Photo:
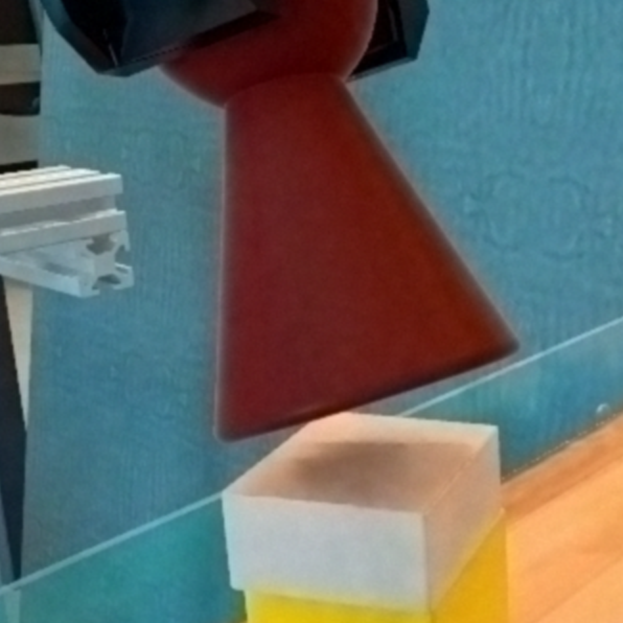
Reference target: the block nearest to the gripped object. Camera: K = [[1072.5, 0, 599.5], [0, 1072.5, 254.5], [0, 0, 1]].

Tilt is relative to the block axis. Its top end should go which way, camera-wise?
Toward the camera.
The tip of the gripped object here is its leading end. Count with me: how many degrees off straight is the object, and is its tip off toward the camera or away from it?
20 degrees, toward the camera.
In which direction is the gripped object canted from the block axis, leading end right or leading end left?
right
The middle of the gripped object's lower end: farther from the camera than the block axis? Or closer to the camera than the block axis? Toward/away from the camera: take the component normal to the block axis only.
closer
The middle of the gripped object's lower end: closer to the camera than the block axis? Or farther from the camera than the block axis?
closer
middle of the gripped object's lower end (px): (375, 398)
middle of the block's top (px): (368, 455)
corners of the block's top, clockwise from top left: (216, 491), (323, 408), (501, 424), (425, 514)
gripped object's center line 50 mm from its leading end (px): (267, 27)
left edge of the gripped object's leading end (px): (219, 446)
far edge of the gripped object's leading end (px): (384, 392)
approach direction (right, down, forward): [0.01, 0.97, 0.24]
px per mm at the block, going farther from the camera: 3.0
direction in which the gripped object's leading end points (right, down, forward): [0.29, 0.96, -0.04]
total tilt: 23 deg
